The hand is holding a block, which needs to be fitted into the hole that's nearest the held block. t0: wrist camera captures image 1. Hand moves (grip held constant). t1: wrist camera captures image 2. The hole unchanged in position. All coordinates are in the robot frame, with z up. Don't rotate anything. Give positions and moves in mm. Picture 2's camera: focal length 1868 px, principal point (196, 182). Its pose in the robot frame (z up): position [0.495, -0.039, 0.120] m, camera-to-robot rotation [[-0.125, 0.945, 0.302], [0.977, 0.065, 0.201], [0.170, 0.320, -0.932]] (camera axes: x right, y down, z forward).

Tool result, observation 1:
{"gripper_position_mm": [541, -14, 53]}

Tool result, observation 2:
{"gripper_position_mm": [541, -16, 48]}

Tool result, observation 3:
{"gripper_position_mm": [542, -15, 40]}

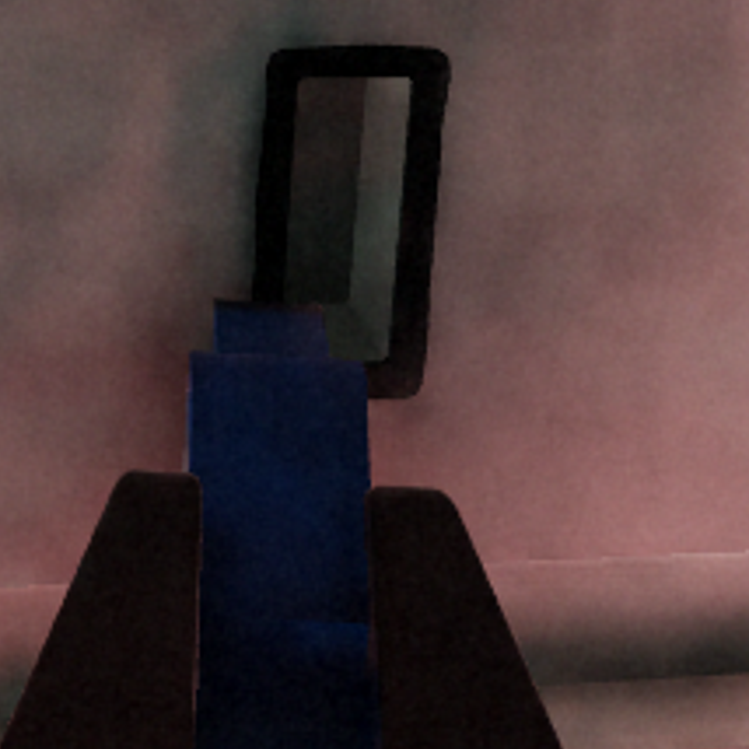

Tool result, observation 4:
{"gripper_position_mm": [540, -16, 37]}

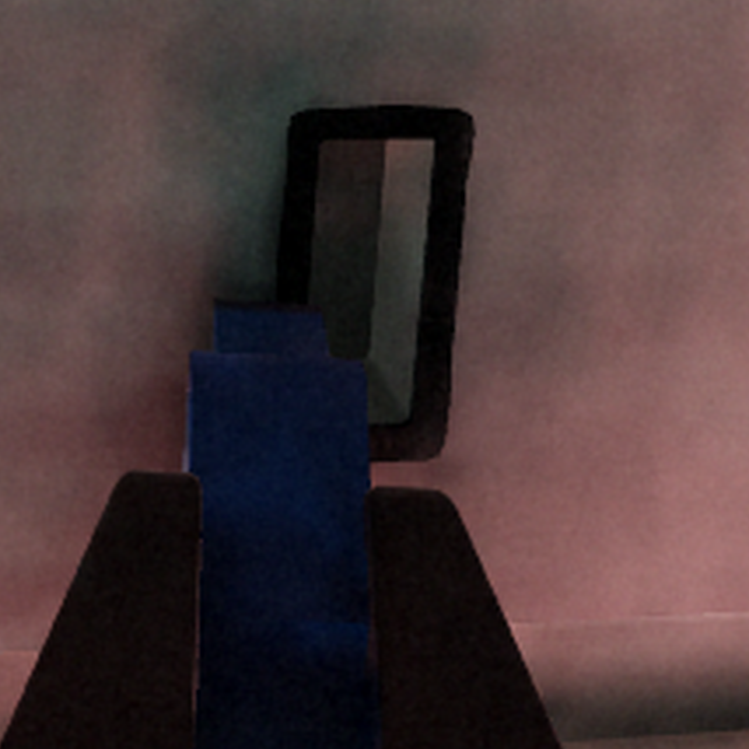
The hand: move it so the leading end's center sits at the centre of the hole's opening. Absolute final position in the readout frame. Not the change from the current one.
[532, -9, 32]
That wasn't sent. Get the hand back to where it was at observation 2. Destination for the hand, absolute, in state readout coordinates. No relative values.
[541, -16, 48]
